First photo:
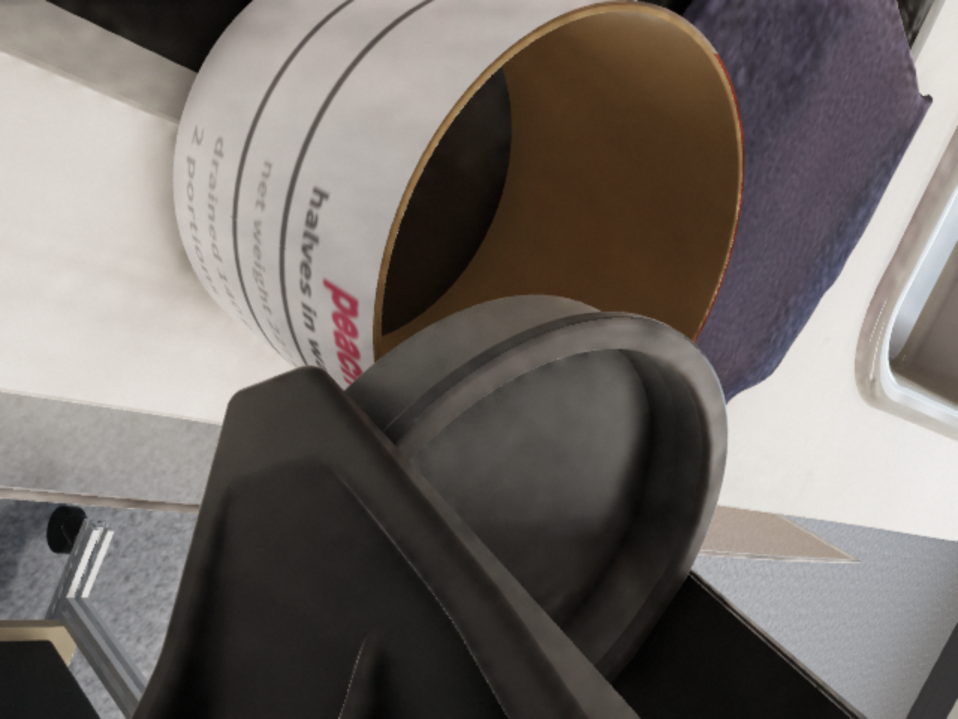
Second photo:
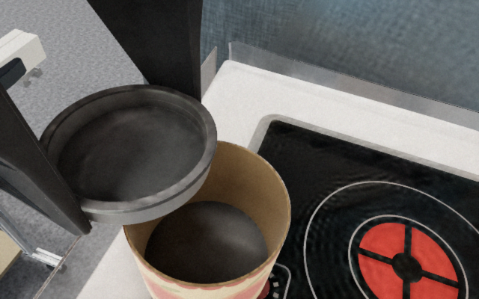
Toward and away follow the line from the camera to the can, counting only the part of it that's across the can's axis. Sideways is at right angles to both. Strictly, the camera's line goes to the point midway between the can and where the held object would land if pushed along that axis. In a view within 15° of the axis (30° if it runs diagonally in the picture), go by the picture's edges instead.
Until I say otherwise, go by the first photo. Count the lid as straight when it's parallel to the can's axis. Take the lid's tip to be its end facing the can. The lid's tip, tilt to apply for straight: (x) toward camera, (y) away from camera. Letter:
x

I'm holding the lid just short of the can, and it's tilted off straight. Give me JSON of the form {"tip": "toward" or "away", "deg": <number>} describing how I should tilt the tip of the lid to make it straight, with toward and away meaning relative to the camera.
{"tip": "toward", "deg": 2}

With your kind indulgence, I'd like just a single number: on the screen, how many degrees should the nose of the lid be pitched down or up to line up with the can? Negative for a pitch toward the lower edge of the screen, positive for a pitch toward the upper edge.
-4°

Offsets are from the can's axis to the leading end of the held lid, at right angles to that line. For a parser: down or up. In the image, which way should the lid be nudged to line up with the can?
up

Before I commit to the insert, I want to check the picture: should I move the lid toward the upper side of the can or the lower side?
Move it toward the upper side in the picture.

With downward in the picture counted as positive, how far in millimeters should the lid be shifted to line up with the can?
-34.2 mm
